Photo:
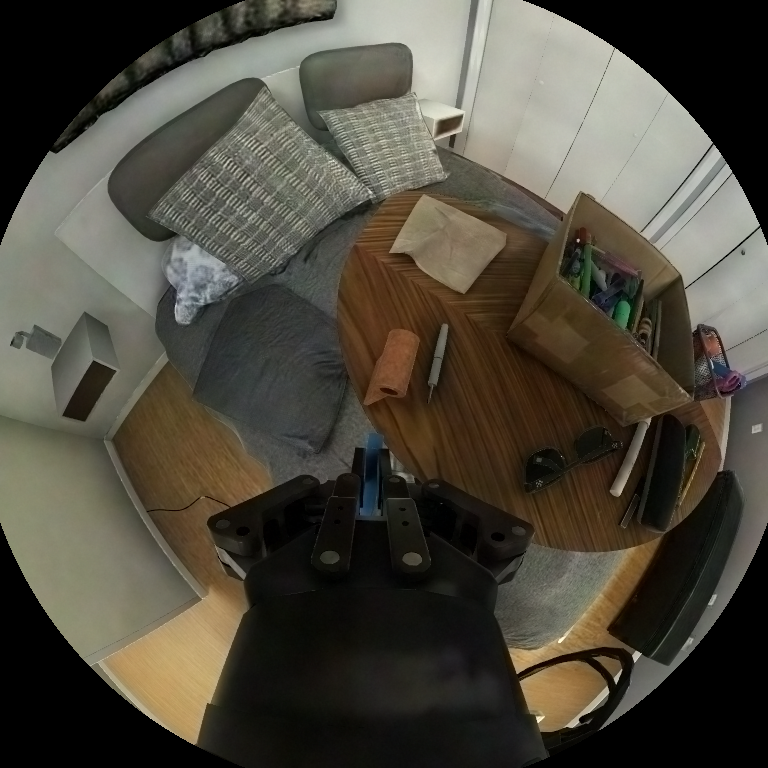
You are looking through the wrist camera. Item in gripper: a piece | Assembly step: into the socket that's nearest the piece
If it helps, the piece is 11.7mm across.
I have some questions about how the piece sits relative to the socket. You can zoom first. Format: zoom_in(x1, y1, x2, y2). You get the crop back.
zoom_in(330, 350, 470, 490)
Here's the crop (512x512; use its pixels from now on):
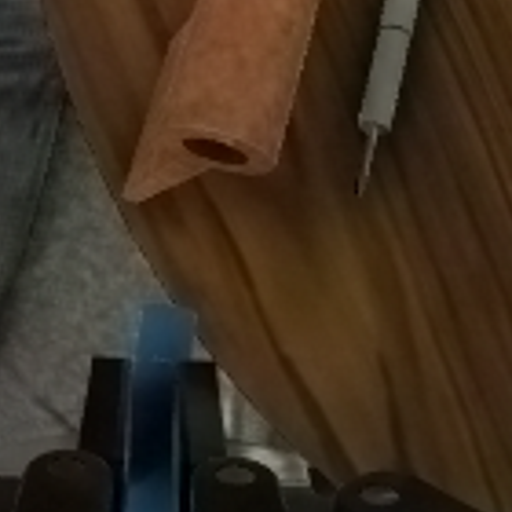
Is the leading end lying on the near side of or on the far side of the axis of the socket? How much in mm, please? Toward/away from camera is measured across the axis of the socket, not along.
Hard to tell from this view: somewhere between 8 mm to the near side and 3 mm to the far side. I'd look again from closer, or from another side.
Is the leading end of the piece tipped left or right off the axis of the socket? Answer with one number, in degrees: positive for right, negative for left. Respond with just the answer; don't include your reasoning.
-9
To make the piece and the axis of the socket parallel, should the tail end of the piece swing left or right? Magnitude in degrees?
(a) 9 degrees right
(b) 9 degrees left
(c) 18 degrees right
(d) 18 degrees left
b
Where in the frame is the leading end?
(168, 310)
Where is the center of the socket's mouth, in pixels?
(215, 151)
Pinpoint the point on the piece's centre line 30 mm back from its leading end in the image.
(148, 471)
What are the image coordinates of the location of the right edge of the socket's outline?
(248, 161)
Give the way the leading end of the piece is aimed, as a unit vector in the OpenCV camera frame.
[0.11, -0.92, 0.38]
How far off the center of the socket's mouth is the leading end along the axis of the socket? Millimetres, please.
32 mm
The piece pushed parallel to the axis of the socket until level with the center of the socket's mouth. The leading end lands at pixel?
(214, 151)
